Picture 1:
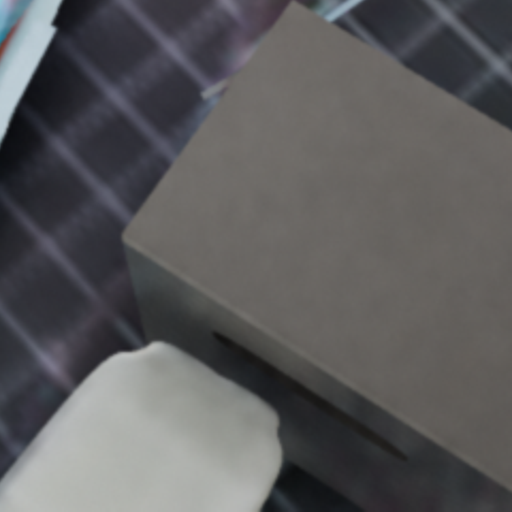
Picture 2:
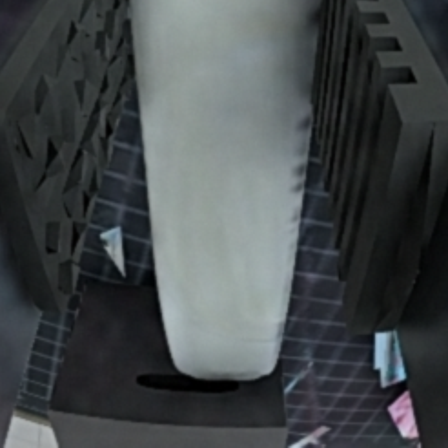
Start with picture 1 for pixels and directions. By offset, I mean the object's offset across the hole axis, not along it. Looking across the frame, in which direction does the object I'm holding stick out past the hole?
To the left.

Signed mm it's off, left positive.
9 mm

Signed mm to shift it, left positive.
-9 mm

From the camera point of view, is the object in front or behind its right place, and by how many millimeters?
Behind, 2 mm

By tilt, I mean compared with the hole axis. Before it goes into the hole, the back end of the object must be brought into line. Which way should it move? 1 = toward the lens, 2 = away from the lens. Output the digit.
2

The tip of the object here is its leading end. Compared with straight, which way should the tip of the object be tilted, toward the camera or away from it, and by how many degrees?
Toward the camera, 15°

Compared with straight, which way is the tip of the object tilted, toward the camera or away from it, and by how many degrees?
Away from the camera, 15°
